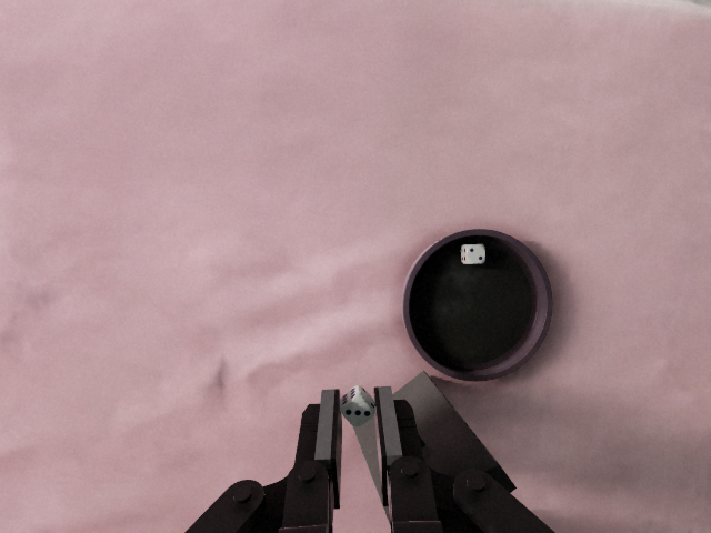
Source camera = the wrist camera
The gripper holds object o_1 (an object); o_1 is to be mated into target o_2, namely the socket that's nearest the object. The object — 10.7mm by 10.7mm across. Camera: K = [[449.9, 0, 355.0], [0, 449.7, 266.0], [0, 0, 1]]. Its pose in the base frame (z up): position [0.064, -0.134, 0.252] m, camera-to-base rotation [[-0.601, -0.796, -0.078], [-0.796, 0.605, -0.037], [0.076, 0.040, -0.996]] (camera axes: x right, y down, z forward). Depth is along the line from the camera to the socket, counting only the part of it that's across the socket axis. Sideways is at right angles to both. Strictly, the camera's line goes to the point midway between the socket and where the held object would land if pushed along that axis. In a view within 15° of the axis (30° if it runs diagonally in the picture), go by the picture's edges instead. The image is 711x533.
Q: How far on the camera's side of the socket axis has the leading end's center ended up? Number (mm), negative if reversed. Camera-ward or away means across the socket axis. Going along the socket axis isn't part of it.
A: 1.0
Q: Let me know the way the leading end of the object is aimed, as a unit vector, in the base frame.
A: [-1.00, -0.05, -0.07]
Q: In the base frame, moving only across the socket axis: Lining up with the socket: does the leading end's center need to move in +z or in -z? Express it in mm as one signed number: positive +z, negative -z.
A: -1.6
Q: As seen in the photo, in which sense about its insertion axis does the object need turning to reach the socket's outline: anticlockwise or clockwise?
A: anticlockwise
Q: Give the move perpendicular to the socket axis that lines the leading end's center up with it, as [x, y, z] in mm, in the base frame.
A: [0.4, -4.5, -1.6]
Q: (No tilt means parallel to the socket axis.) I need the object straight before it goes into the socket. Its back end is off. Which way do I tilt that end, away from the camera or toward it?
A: Toward the camera.
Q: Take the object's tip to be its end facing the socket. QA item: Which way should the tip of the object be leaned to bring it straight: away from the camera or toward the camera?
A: The tip should be leaned 11.3° away from the camera.
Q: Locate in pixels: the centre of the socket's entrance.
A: [413, 452]
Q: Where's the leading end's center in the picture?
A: [366, 415]
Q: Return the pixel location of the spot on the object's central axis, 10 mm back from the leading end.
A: [350, 397]
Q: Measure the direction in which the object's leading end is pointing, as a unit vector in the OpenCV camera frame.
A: [0.63, 0.76, 0.15]
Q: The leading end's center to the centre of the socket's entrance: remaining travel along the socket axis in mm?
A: 29.8 mm
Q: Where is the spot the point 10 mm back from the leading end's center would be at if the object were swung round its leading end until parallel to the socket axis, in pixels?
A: [351, 398]
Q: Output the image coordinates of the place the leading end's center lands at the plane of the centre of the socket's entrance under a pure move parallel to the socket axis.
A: [406, 462]
